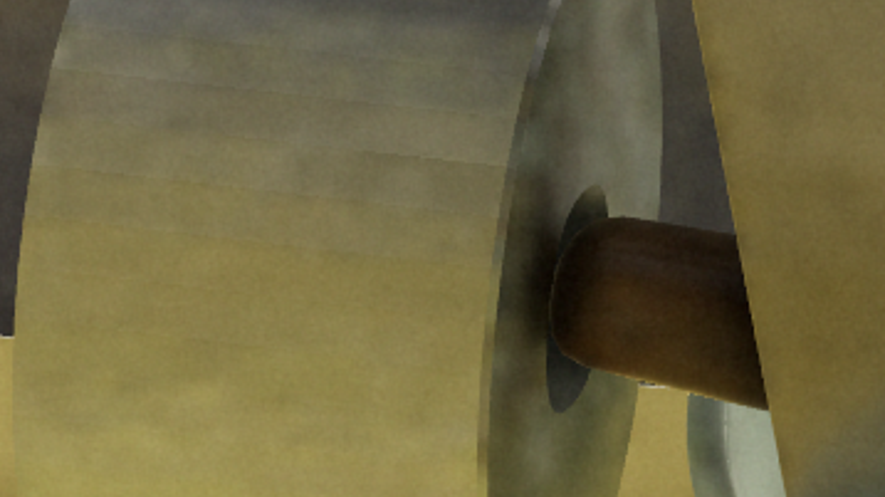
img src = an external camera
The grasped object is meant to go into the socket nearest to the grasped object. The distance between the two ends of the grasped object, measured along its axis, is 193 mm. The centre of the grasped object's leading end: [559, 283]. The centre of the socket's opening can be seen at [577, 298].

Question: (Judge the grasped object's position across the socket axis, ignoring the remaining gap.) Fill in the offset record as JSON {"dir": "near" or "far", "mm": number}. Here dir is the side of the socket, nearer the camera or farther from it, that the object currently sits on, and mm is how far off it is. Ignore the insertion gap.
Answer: {"dir": "near", "mm": 10}
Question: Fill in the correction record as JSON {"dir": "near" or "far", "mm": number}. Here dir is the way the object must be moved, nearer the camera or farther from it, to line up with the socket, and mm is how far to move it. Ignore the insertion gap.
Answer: {"dir": "far", "mm": 10}
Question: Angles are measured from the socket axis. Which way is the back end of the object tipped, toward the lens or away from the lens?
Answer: Away from the lens
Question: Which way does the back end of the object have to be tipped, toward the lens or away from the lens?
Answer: Toward the lens
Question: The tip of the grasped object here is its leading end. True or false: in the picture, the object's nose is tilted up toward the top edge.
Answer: True
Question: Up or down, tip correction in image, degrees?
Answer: Down 4°
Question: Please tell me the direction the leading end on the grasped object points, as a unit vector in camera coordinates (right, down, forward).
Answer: [-0.96, -0.19, 0.19]
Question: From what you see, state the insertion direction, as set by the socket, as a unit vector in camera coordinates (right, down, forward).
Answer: [-0.96, -0.11, 0.24]
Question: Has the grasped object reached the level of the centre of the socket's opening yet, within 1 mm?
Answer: yes
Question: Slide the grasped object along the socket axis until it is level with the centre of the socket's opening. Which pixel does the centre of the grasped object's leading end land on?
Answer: [551, 282]
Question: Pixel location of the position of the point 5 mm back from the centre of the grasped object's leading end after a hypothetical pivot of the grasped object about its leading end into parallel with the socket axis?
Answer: [630, 291]
